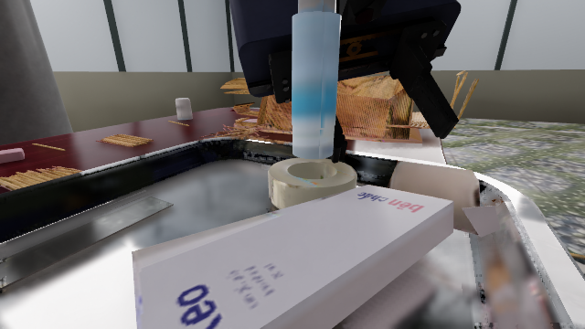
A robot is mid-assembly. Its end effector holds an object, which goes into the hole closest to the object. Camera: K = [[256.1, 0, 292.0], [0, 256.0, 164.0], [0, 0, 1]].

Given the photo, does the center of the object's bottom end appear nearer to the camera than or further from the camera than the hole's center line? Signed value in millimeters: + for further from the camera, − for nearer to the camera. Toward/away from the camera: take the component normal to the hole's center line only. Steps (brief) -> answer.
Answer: Leading end at (312, 152), hole at (312, 170)
Gap along the axis ≈ 11.6 mm
Pushed straight in, it lands at (312, 173)
Its miss has a component of 3.3 px nearer to the camera
Scale that way ≈ 0.66 px/mm
Offset = 3.3 / 0.66 = 5.0 mm
=> -5.0
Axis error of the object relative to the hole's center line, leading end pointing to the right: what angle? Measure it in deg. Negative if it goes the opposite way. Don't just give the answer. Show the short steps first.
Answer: Leading end at (312, 152)
50 mm back along its center line: (315, 48)
If it were straight, that would be at (314, 48)
The difference has a component of 0.8 px to the right
At about 2.18 px/mm, that's 0.8 / 2.18 = 0.4 mm
Its top leans asin(0.4 / 50) = 0° that way
=> 0
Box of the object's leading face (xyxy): [292, 147, 332, 159]
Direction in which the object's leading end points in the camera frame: [0.00, 0.94, 0.33]
